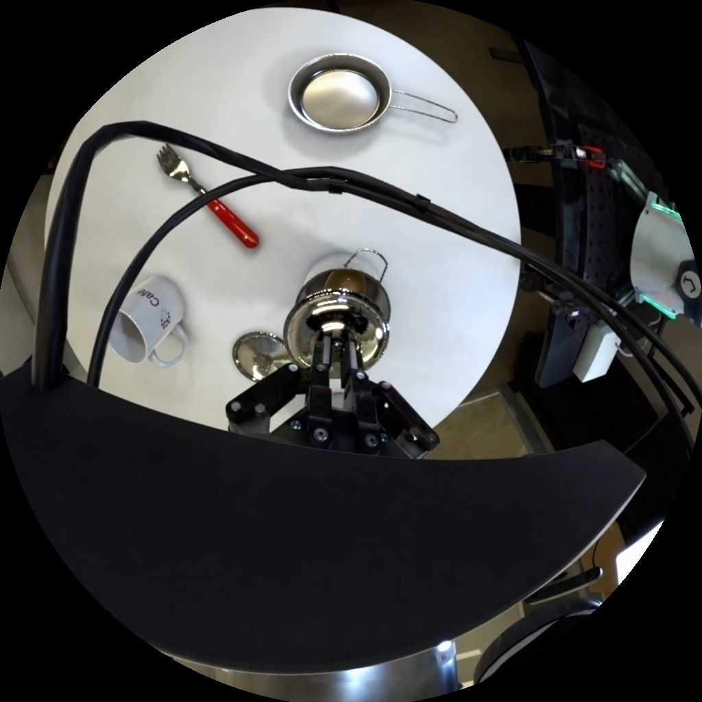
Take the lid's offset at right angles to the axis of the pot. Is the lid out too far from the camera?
Yes
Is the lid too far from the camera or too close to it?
Too far from the camera, by 9.0 mm.
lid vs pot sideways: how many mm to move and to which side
6.4 mm, right
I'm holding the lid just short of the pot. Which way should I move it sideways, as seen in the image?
Right.
